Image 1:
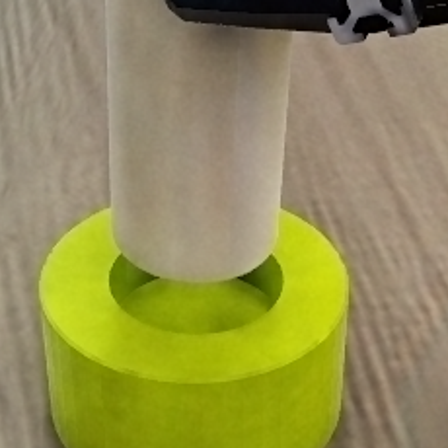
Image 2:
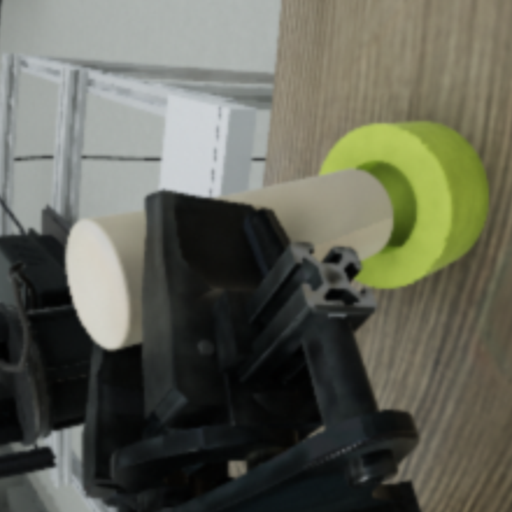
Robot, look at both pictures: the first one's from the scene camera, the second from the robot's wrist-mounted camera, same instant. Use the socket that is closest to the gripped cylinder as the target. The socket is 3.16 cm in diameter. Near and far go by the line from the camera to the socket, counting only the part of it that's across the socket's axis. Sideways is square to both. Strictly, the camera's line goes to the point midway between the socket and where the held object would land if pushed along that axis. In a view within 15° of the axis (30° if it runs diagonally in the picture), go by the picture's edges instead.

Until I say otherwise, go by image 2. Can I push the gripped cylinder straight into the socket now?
Not yet. Swing the gripped cylinder's tail end 3 degrees toward the top of the picture, pivoting on its leading end. Then push it straight in.
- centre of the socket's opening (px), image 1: [197, 278]
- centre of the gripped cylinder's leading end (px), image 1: [195, 231]
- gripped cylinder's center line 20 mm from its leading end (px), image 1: [197, 141]
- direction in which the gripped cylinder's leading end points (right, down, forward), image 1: [-0.17, 0.71, 0.68]
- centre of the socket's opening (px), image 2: [376, 207]
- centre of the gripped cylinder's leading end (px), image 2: [356, 213]
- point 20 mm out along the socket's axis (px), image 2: [339, 217]
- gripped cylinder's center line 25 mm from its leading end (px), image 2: [303, 230]
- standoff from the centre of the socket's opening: 11.2 mm
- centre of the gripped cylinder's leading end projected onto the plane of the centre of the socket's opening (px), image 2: [375, 208]
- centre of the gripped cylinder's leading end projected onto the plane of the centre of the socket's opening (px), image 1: [196, 279]

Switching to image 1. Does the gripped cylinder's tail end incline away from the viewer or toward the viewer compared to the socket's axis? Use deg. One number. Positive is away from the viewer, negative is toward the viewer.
-3

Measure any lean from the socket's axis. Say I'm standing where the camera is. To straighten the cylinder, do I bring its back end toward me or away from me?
Away
